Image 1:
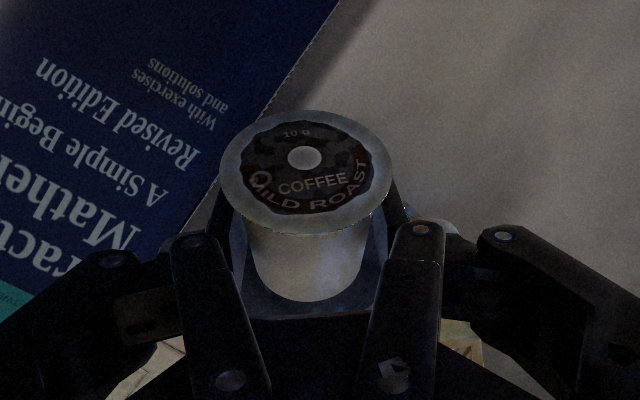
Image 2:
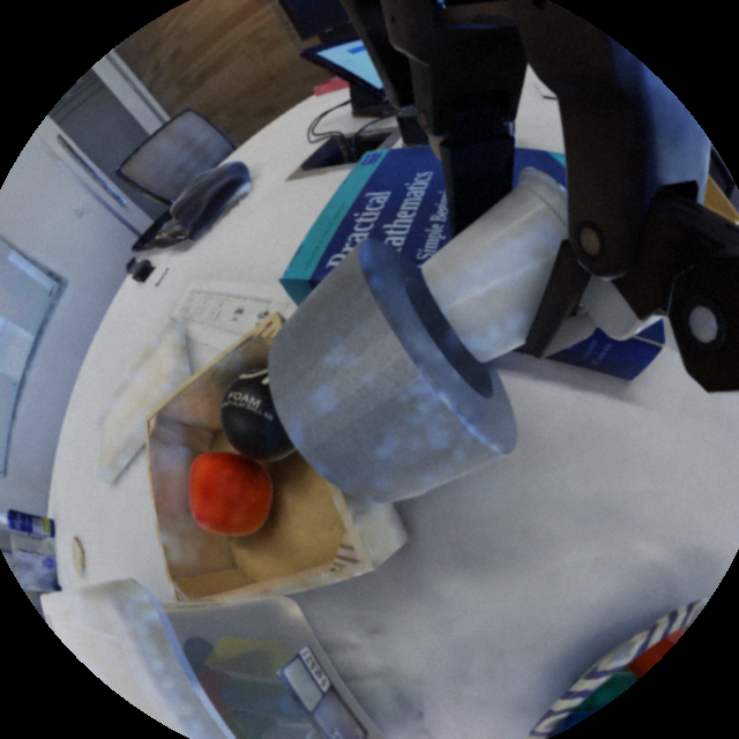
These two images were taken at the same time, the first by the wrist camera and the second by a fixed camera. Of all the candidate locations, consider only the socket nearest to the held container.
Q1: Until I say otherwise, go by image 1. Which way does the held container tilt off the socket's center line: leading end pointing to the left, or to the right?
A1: Left
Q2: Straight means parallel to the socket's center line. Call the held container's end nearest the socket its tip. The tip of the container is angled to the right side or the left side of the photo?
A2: It is angled to the left side.
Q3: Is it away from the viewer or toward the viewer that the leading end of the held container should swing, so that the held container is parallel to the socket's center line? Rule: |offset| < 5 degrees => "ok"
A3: ok
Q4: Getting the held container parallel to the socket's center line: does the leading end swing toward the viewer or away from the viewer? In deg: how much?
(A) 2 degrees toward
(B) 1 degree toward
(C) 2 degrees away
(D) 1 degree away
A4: C
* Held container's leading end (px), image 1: (308, 257)
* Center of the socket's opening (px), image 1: (325, 261)
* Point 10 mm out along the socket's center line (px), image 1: (324, 245)
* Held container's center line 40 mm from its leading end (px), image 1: (306, 178)
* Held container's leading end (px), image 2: (454, 313)
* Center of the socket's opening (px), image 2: (453, 334)
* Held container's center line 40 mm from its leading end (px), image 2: (555, 247)
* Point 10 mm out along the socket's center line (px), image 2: (478, 316)
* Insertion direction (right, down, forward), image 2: [-0.69, 0.52, 0.50]
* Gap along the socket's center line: 3.9 mm
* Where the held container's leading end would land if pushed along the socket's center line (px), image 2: (445, 320)
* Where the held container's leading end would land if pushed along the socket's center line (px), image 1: (308, 263)
